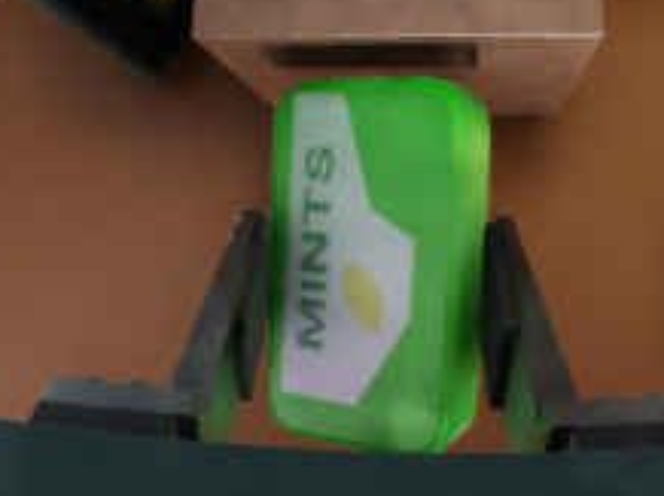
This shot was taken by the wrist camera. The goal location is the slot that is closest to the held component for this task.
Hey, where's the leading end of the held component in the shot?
(381, 81)

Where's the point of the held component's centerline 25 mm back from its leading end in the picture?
(379, 186)

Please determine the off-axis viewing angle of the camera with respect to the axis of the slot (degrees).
76°

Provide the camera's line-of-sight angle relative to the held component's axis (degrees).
85°

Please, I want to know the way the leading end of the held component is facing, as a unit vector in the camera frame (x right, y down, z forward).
[0.03, -1.00, 0.04]

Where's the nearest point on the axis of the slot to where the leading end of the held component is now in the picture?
(370, 82)

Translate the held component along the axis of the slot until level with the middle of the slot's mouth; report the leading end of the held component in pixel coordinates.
(382, 55)

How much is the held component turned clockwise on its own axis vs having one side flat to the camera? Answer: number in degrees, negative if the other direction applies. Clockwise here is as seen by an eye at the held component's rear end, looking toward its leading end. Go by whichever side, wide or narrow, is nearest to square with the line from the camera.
-24

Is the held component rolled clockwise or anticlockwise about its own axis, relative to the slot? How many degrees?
anticlockwise, 19°

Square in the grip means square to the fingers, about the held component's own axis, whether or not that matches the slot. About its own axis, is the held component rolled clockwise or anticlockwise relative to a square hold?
anticlockwise

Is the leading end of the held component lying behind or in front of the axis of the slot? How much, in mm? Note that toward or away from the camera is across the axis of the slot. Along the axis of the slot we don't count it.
Unclear from this view: somewhere between 10.0 mm in front and 3.0 mm behind. A closer look or another angle would help.

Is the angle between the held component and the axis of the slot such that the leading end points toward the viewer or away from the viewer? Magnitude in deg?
toward, 7°

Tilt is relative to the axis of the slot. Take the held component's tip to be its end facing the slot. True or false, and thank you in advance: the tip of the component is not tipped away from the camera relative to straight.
True

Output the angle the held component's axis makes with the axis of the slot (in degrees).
7°

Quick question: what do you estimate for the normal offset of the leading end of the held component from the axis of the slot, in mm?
3.0 mm
